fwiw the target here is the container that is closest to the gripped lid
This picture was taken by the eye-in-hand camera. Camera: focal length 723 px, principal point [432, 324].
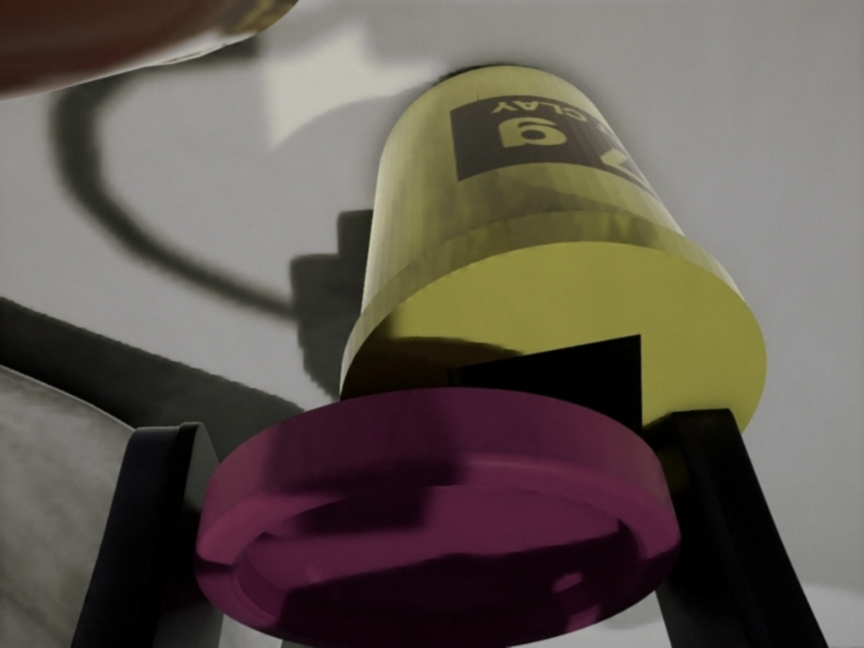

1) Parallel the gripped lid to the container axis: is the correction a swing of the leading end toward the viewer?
no
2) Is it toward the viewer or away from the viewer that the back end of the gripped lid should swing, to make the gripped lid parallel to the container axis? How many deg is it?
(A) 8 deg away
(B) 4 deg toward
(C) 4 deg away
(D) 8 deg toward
D
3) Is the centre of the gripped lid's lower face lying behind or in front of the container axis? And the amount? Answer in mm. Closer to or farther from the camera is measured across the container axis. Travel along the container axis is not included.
behind, 9.1 mm
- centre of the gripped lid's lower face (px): [436, 519]
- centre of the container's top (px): [550, 415]
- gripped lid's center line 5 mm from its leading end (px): [438, 562]
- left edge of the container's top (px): [342, 443]
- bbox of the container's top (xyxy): [338, 241, 767, 534]
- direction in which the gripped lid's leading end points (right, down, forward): [-0.05, -0.76, 0.65]
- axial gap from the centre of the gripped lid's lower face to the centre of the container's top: 5.0 mm
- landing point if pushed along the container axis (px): [433, 482]
